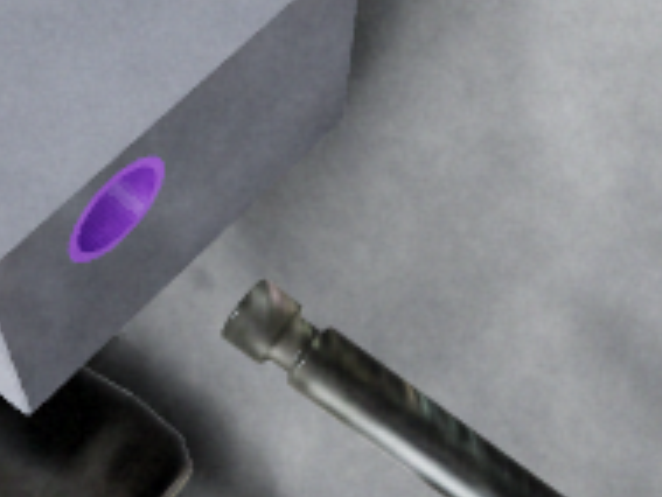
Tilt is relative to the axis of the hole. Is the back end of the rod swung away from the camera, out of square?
Yes
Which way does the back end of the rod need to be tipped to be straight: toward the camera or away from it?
The back end needs to be tipped toward the camera.
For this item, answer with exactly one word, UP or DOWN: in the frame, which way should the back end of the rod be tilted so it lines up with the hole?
DOWN
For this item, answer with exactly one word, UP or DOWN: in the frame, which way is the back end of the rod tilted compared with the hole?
UP
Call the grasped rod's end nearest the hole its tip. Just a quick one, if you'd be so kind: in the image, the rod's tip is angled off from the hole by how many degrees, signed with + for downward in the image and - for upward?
+3°
